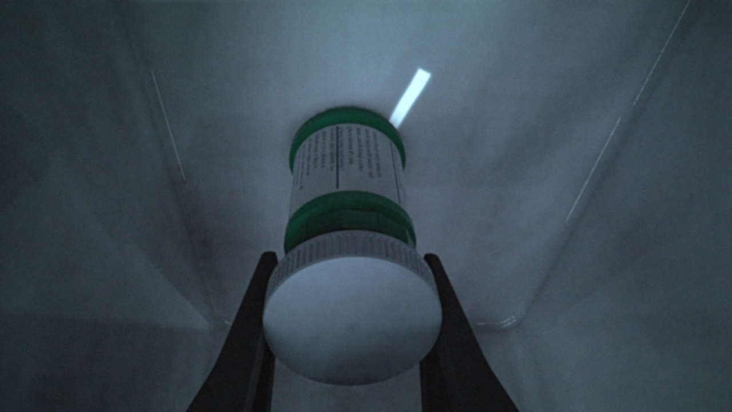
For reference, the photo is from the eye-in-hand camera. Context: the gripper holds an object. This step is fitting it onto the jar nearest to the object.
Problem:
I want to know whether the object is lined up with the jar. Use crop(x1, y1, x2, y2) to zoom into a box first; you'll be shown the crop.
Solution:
crop(190, 132, 470, 412)
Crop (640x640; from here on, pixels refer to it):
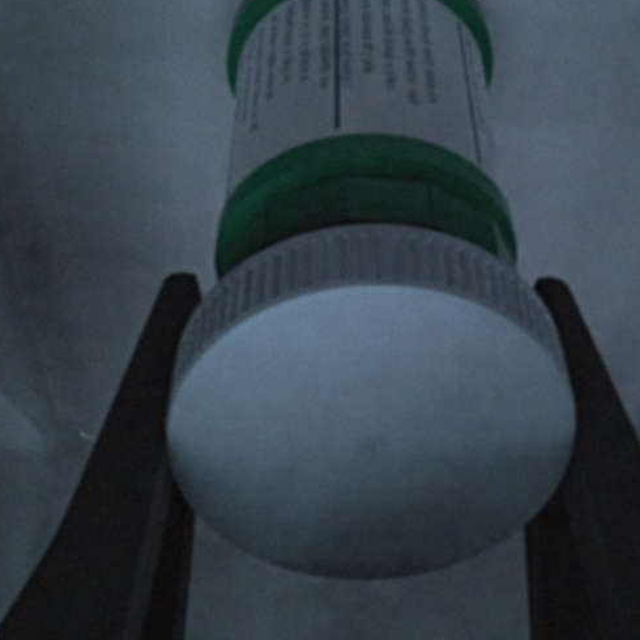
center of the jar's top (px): (368, 324)
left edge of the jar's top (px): (212, 329)
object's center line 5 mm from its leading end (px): (372, 418)
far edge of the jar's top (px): (371, 410)
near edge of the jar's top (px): (365, 217)
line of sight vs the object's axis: 43°
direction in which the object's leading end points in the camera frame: [-0.05, -0.51, 0.86]
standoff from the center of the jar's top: 9.3 mm
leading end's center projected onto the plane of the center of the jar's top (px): (368, 315)
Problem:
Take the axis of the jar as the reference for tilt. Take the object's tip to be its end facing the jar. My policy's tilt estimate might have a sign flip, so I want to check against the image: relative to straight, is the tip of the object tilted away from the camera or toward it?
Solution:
The tip is tilted away from the camera.
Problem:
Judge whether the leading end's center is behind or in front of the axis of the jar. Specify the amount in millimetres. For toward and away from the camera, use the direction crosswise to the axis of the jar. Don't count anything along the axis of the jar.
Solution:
in front, 1.7 mm
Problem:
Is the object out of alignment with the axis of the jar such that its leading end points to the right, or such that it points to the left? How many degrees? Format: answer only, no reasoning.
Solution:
0°
